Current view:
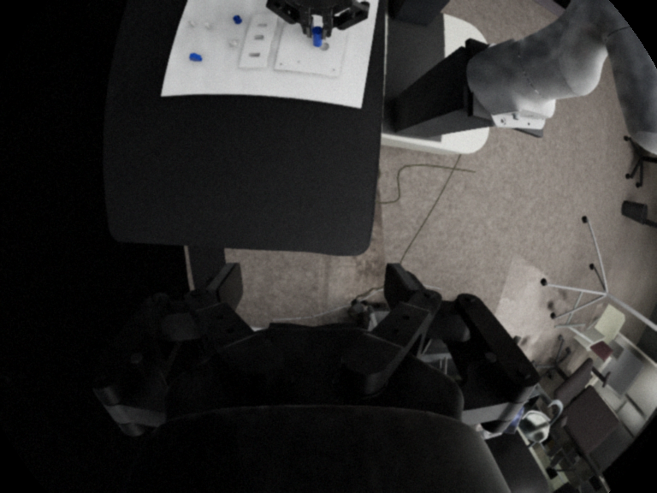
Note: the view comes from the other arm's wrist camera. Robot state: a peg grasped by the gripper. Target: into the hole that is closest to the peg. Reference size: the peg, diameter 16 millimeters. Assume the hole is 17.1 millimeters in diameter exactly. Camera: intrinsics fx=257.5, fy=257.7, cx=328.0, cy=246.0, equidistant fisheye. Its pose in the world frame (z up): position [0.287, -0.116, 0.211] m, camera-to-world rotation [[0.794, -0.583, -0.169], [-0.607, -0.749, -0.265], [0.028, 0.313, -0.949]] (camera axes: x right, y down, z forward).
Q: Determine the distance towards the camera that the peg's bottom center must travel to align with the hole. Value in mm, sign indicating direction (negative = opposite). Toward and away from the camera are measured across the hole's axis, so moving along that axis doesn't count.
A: +1
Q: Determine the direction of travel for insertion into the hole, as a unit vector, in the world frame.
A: [0.00, 0.00, -1.00]
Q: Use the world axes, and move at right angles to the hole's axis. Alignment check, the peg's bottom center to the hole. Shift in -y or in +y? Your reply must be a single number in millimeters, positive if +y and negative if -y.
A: -8
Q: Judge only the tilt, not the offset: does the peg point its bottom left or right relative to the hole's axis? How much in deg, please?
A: 1 degree left
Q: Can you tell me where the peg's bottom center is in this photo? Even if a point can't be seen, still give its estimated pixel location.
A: [317, 43]
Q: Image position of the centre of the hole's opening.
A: [324, 46]
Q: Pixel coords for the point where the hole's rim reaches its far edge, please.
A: [324, 42]
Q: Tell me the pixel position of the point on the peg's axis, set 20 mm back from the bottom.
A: [317, 38]
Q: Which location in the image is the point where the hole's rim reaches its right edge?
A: [329, 46]
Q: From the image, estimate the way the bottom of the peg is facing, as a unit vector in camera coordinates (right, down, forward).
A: [-0.04, -0.31, 0.95]
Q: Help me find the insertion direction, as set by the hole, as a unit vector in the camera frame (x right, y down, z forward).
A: [-0.03, -0.31, 0.95]
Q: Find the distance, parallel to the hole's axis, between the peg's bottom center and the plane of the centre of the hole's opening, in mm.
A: Can't tell exactly from this far: probably 0 to 28 mm. A closer look would settle it.
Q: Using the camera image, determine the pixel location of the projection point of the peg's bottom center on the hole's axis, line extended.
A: [324, 43]
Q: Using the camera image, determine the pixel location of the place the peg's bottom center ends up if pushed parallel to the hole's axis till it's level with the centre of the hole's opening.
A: [317, 45]
